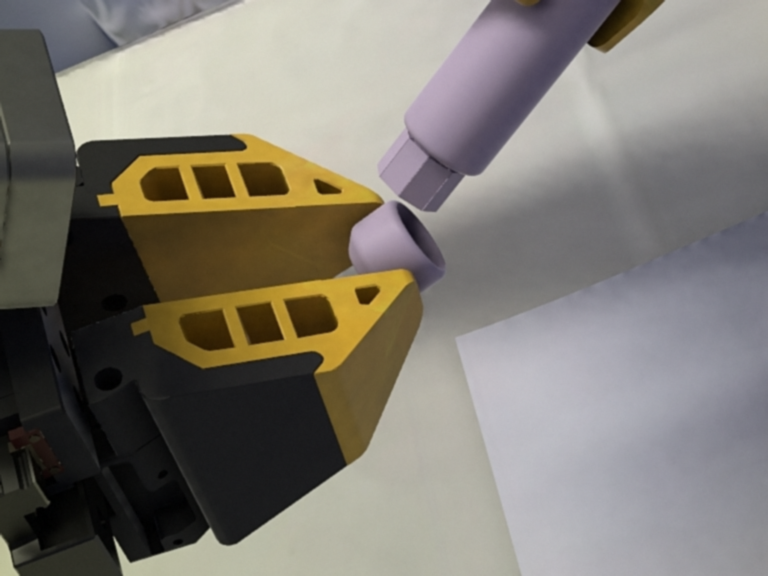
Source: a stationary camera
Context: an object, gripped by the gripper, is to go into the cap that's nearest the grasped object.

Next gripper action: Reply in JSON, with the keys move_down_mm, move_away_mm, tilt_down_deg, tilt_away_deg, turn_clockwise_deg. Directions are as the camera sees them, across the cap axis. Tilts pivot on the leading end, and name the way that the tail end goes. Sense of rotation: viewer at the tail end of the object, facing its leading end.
{"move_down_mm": 10.6, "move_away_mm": 6.9, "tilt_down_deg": 15, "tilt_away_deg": 7, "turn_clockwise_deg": 0}
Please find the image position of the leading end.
[406, 188]
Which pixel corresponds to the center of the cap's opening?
[420, 236]
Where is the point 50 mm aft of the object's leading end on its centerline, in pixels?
[544, 11]
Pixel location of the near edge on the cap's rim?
[413, 241]
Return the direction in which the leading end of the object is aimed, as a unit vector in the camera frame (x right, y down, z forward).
[-0.58, 0.73, 0.36]
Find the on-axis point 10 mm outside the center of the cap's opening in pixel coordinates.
[456, 211]
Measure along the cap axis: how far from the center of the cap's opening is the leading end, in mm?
5.1 mm
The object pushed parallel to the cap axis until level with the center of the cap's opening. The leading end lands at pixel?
[388, 201]
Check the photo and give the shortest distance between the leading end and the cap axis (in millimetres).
12.7 mm
